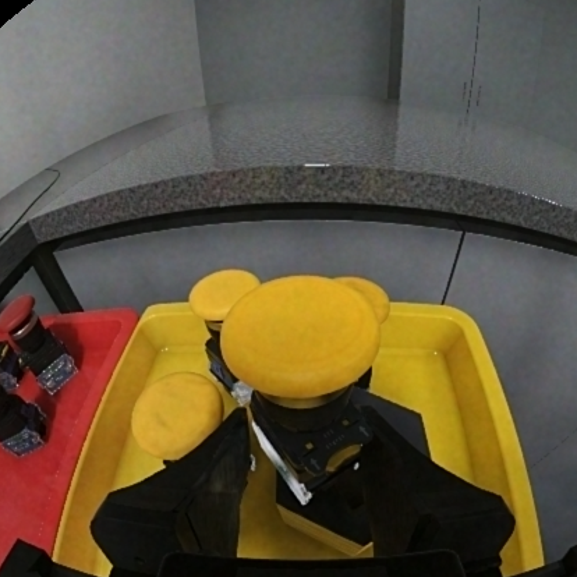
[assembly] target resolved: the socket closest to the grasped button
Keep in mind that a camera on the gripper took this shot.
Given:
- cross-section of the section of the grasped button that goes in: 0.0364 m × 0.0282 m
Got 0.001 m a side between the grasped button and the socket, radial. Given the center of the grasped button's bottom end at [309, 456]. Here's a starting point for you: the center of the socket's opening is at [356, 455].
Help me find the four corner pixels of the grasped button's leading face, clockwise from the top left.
[261, 445], [315, 413], [360, 466], [303, 505]

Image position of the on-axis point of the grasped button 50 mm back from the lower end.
[303, 382]

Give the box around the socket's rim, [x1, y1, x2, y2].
[302, 407, 410, 511]

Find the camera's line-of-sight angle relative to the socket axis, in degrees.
25 degrees

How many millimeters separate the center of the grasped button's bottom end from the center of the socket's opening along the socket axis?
4 mm

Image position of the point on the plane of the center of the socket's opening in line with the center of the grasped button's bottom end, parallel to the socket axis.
[309, 460]

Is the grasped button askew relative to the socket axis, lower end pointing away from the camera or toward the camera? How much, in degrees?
0 degrees

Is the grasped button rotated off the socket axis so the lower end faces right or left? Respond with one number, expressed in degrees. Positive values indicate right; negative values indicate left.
1

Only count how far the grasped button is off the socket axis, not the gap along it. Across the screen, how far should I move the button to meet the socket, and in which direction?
19 mm to the right

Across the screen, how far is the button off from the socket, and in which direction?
19 mm to the left

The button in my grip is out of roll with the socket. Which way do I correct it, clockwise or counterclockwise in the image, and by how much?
Clockwise, by 3°.

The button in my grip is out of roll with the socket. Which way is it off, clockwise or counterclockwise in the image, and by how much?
Counterclockwise, by 3°.

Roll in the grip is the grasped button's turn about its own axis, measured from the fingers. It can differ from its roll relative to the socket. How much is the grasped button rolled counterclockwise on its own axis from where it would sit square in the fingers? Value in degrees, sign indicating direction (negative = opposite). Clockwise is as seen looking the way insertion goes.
34

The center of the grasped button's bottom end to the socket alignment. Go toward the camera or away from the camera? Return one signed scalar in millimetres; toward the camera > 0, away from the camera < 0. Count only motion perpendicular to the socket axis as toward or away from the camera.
-4
